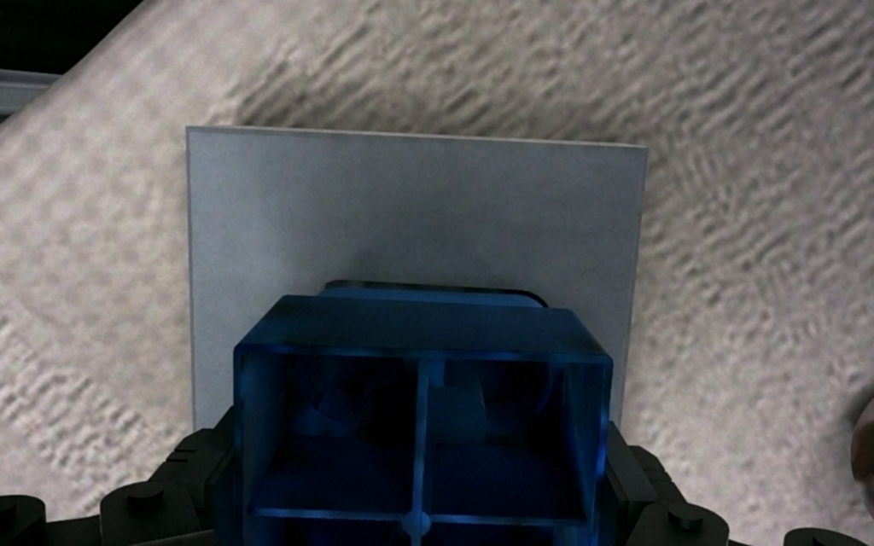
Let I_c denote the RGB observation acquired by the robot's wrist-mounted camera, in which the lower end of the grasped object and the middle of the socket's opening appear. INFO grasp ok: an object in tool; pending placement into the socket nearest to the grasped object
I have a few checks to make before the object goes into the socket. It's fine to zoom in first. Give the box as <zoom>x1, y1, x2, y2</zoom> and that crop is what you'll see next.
<zoom>320, 126, 740, 546</zoom>
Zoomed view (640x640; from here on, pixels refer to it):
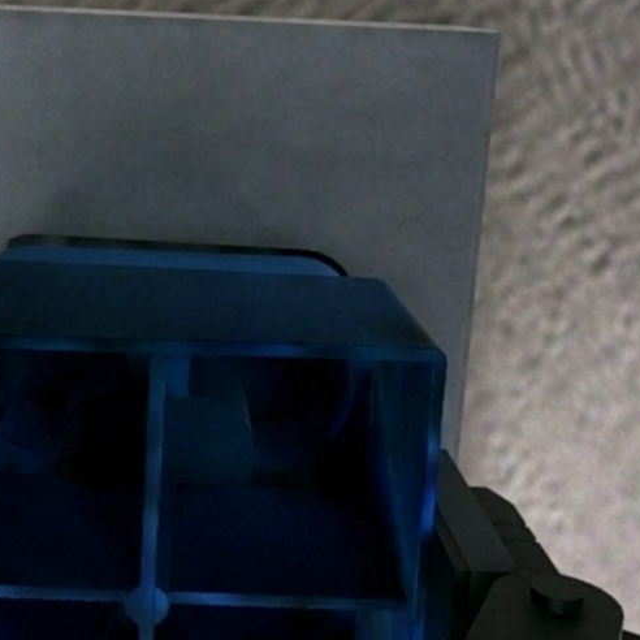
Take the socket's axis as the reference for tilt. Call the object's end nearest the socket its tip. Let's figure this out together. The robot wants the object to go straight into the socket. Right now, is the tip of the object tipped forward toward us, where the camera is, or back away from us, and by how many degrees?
Back away from us, 3 degrees.
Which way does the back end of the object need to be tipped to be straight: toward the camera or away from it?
The back end needs to be tipped away from the camera.
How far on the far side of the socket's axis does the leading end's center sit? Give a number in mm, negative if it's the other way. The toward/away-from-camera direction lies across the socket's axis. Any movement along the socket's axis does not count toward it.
0.4
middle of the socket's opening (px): [161, 424]
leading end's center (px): [158, 435]
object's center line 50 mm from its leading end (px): [148, 584]
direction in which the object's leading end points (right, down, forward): [0.01, -0.17, 0.99]
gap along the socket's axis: 3.9 mm
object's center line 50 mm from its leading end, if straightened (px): [122, 597]
